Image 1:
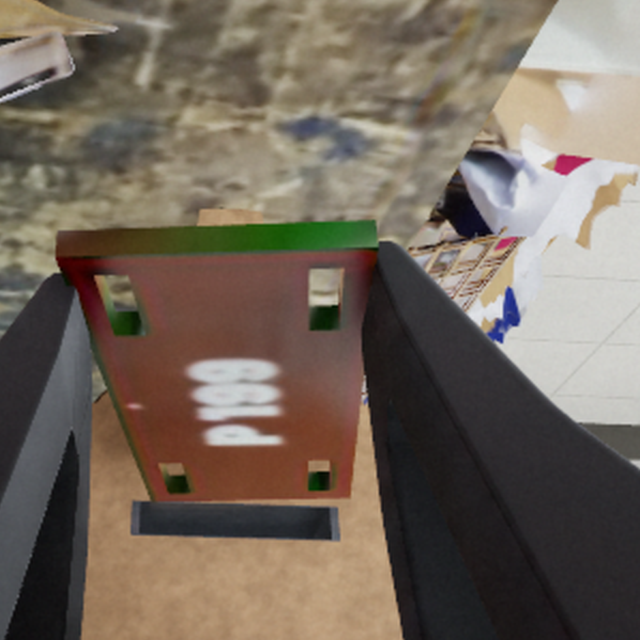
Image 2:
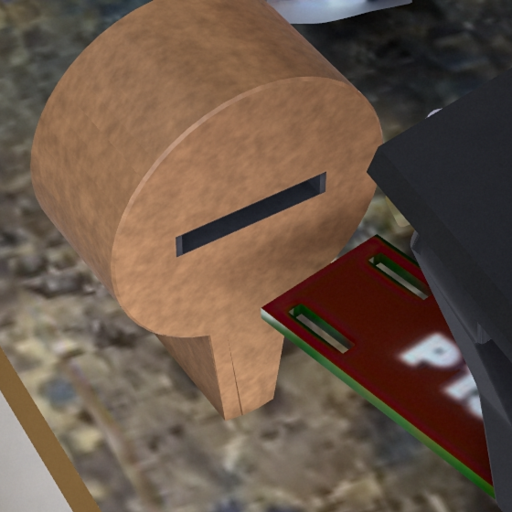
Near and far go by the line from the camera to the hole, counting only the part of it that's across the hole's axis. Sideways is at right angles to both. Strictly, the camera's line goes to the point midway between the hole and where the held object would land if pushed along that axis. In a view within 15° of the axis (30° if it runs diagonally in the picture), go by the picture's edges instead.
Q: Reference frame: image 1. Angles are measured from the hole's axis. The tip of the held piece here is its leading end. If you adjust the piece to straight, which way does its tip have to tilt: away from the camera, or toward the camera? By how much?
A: Toward the camera, 6 degrees

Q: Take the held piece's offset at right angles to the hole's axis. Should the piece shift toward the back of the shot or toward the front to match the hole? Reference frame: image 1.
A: Toward the back

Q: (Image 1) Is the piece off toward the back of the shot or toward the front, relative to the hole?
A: Toward the front

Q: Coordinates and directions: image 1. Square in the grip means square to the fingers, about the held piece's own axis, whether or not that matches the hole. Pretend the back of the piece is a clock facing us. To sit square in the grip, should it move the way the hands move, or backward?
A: It should move backward, 2°.

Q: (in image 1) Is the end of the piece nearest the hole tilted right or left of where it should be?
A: right

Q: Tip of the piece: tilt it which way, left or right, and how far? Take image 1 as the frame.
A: 7° to the left

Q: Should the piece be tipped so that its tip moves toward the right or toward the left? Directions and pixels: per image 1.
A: Its tip should move toward the left.
